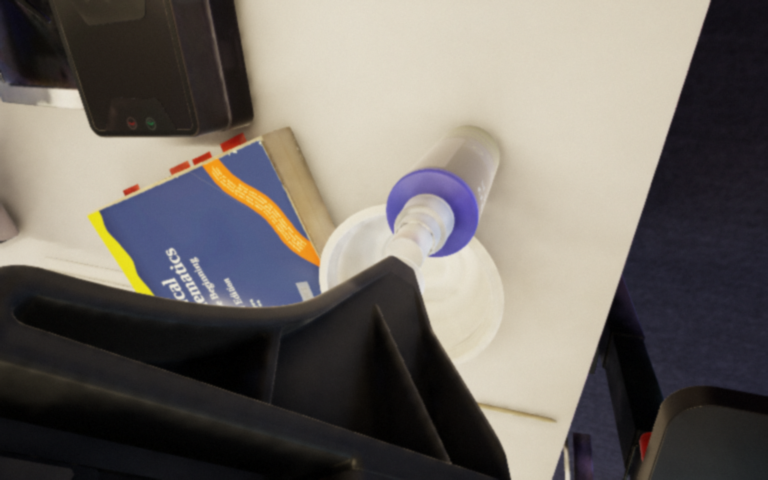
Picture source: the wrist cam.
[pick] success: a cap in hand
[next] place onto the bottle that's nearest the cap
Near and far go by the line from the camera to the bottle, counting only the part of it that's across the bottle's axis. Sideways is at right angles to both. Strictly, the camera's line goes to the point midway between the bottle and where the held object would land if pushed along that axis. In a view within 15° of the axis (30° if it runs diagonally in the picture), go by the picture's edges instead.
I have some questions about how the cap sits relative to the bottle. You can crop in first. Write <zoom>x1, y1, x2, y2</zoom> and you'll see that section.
<zoom>330, 220, 440, 330</zoom>
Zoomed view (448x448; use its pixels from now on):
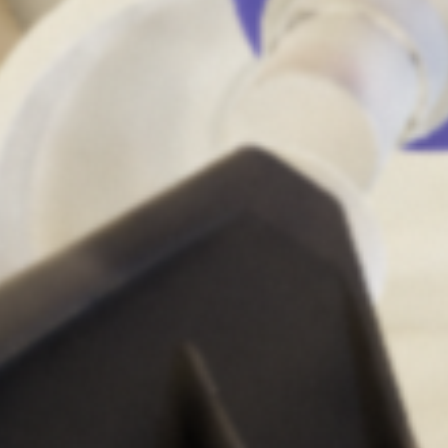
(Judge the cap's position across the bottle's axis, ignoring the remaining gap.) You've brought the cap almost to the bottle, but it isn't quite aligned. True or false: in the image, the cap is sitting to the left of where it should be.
False
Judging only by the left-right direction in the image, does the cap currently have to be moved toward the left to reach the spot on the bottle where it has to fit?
Yes
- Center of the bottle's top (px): [302, 148]
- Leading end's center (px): [274, 245]
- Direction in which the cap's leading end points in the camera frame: [0.31, -0.41, 0.86]
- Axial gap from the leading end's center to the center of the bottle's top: 21.6 mm
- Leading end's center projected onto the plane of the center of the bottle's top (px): [332, 149]
